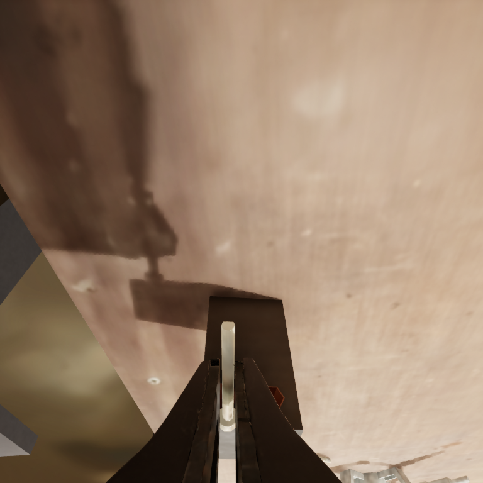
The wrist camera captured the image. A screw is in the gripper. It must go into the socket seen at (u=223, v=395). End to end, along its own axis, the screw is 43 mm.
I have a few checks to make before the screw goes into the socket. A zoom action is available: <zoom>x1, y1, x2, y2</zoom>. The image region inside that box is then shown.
<zoom>160, 323, 320, 483</zoom>
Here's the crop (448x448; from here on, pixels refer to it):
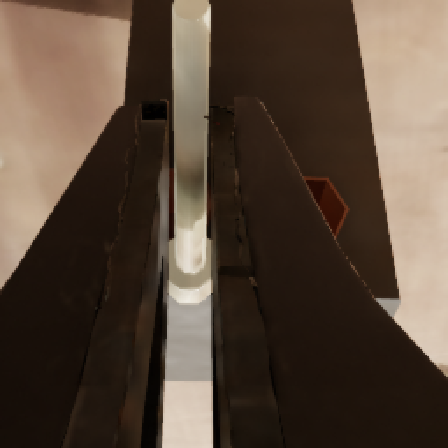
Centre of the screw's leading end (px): x=190, y=275
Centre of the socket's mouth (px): x=178, y=203
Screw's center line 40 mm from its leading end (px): x=192, y=29
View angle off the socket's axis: 26 degrees
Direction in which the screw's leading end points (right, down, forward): [-0.03, 0.86, 0.51]
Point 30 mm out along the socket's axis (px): x=197, y=61

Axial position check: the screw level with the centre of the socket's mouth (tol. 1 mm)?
Yes
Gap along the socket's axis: 0.9 mm
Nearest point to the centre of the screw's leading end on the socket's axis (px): x=179, y=200
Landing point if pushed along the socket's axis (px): x=189, y=278

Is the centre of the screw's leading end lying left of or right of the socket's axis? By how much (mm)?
Right, 2.6 mm

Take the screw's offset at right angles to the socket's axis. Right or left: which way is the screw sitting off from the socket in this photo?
right

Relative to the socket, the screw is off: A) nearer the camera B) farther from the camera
A

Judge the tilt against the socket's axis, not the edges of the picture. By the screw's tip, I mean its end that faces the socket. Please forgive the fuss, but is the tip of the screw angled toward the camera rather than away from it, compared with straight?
Yes

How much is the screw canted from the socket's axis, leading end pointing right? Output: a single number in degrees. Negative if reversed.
+5
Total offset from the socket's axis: 8.7 mm
